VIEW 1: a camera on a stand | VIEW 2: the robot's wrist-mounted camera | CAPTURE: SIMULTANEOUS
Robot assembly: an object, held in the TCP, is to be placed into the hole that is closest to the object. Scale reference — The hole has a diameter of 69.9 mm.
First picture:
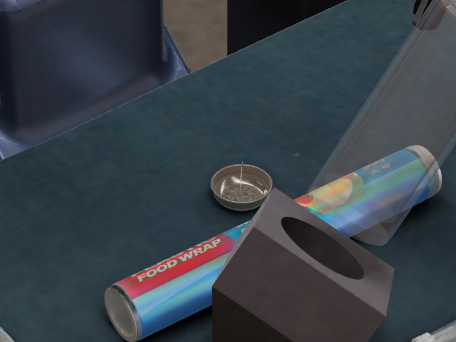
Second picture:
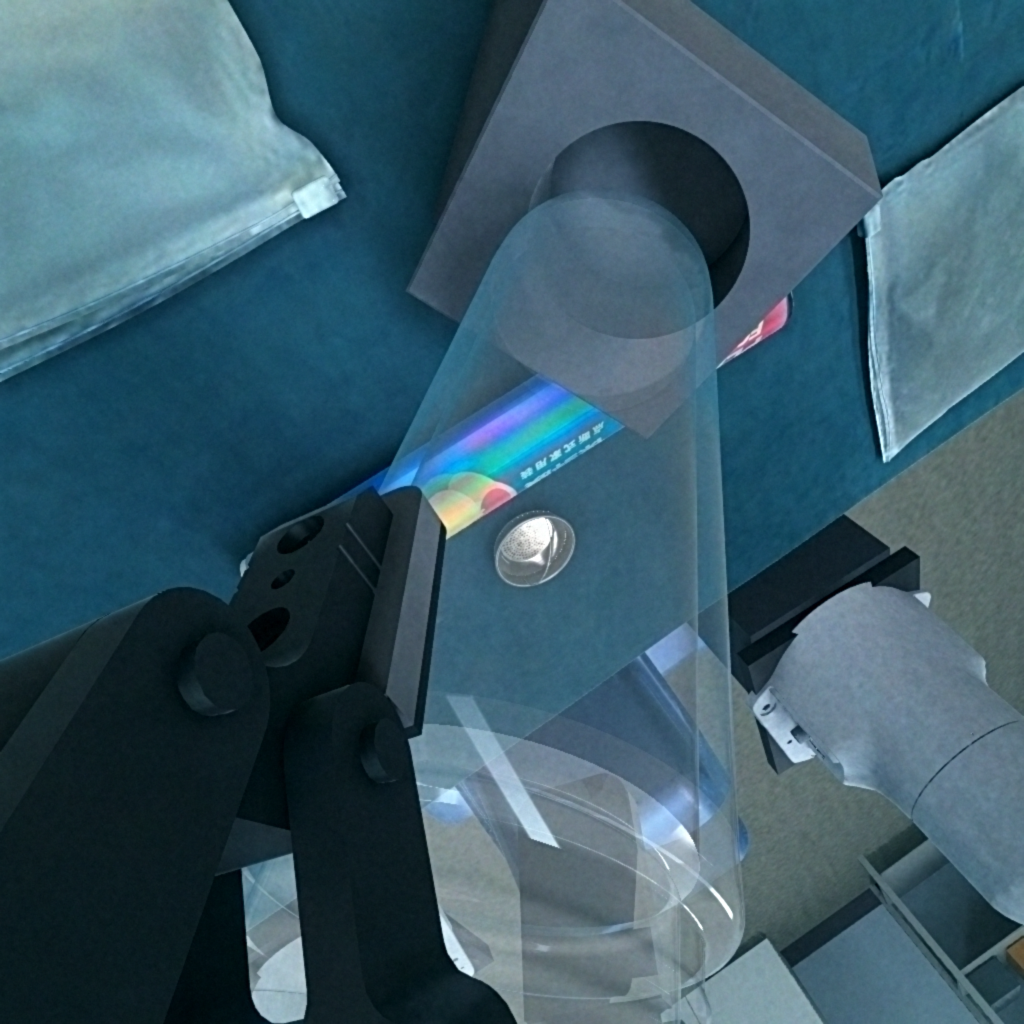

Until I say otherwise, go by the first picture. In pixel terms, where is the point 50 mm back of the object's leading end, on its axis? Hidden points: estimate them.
(385, 159)
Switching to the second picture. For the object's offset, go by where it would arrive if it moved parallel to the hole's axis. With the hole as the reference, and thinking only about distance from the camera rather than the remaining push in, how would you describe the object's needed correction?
Closer to the camera
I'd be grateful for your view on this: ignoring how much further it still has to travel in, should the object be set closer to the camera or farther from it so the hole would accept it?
closer
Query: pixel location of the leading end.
(597, 301)
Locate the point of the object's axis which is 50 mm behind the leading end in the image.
(578, 391)
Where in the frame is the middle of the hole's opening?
(633, 241)
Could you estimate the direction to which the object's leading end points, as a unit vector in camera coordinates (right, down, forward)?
[0.18, -0.66, 0.73]
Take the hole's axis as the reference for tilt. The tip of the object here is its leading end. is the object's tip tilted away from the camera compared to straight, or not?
yes
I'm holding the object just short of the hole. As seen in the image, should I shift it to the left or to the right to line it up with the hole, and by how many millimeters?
To the right, 5 mm
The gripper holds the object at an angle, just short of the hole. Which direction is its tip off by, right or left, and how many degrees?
Left, 3 degrees
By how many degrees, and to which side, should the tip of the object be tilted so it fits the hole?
3° to the right
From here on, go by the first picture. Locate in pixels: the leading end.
(347, 216)
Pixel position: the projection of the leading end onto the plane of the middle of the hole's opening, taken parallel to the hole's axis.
(326, 245)
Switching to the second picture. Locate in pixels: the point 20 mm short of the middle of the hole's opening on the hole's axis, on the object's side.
(625, 270)
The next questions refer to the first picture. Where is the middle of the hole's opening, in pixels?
(322, 247)
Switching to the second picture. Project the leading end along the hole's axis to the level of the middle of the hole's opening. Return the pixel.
(610, 262)
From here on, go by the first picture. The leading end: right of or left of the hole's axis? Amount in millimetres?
right, 1 mm
